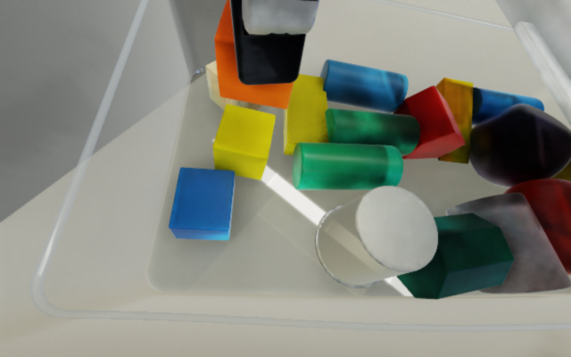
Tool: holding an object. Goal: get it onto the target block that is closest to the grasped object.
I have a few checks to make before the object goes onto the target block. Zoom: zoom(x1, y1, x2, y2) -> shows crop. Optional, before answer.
zoom(170, 10, 360, 200)
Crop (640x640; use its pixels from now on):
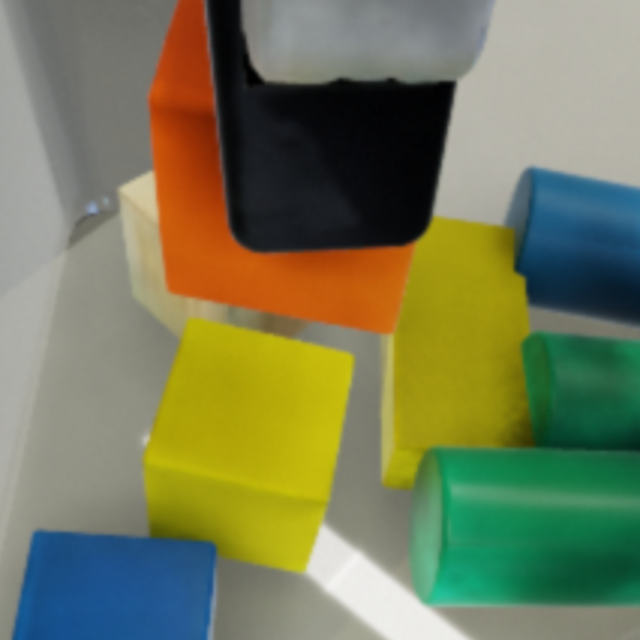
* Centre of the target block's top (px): (255,402)
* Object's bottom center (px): (295,239)
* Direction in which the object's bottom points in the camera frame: [-0.18, 0.41, 0.90]
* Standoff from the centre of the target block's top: 28 mm
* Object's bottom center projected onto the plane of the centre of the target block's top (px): (283,365)
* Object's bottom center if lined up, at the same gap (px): (261,279)
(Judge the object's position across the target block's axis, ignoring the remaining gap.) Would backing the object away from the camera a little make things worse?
Yes
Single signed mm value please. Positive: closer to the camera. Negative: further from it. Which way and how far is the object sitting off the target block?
-8
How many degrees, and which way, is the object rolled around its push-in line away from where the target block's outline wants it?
2.9° counterclockwise.
